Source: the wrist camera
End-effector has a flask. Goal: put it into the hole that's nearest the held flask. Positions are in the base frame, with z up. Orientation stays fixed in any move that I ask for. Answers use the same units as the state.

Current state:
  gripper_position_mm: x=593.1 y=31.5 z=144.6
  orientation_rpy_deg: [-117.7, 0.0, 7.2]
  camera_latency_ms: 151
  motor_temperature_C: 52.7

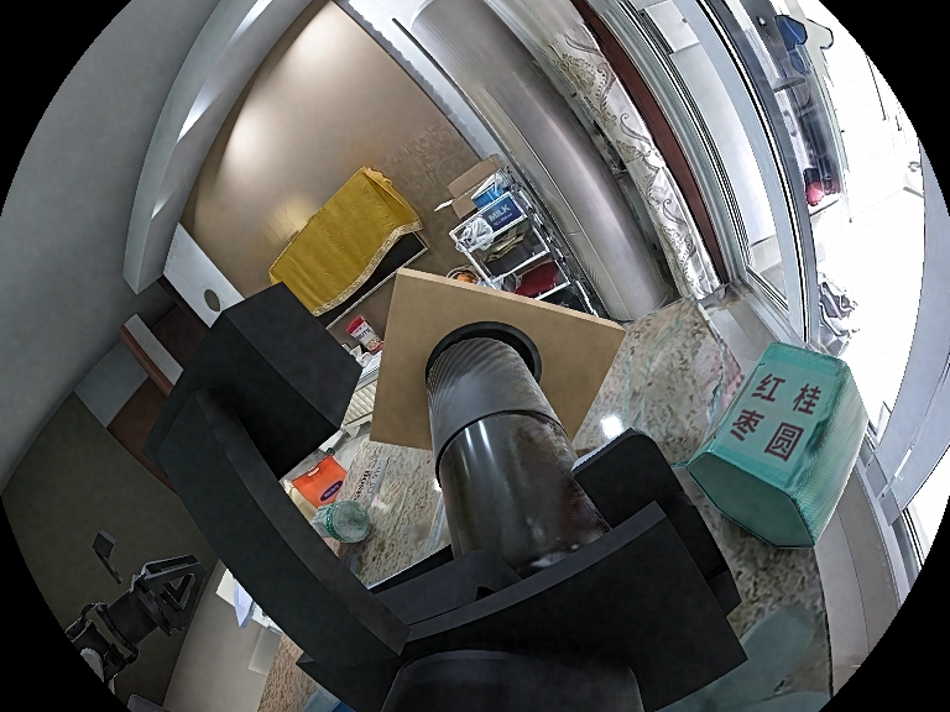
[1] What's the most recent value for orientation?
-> [-117.7, 0.0, 7.2]
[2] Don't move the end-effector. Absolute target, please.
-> x=593.1 y=31.5 z=144.6
